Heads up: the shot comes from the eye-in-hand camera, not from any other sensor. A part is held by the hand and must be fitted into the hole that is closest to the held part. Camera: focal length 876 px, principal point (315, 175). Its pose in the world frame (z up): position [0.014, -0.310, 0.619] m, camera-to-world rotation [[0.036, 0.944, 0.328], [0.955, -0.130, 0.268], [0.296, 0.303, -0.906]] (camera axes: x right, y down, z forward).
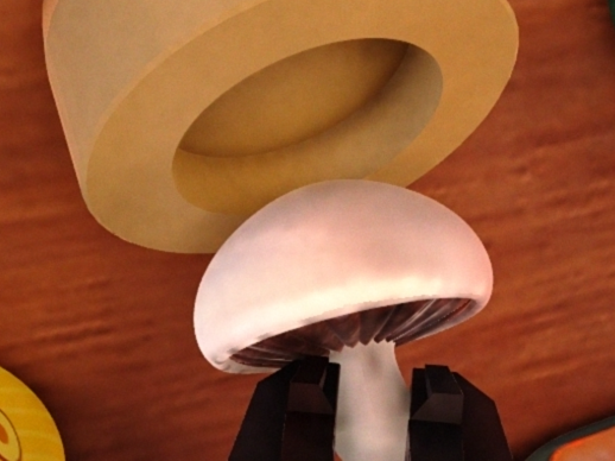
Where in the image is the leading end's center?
(316, 188)
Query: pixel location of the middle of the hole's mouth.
(311, 136)
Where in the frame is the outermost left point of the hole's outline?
(180, 194)
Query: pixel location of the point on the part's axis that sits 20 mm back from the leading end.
(346, 310)
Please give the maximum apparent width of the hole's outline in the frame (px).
290
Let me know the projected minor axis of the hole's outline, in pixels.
144
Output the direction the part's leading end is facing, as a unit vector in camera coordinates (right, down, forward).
[-0.22, -0.91, 0.34]
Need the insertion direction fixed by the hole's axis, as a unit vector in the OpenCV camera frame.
[-0.36, -0.82, 0.45]
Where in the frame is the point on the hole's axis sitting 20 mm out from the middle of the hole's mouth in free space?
(363, 253)
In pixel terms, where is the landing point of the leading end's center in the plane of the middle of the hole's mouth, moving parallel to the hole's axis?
(312, 178)
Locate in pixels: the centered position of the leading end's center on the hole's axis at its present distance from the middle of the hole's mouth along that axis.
(316, 146)
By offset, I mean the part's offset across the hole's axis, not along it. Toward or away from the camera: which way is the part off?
Away from the camera
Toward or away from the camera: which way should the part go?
Toward the camera
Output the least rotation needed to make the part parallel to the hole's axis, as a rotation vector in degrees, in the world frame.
[-4, -10, 5]
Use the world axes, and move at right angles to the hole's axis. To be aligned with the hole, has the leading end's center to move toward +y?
no
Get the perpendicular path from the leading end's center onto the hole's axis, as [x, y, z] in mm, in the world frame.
[-9.5, -2.3, 8.3]
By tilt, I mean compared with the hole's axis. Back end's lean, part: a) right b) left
b
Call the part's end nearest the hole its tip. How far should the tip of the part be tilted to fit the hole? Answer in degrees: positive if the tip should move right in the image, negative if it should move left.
-10°
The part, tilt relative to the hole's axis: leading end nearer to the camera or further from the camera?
nearer
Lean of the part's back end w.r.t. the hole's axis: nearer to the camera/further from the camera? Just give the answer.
further
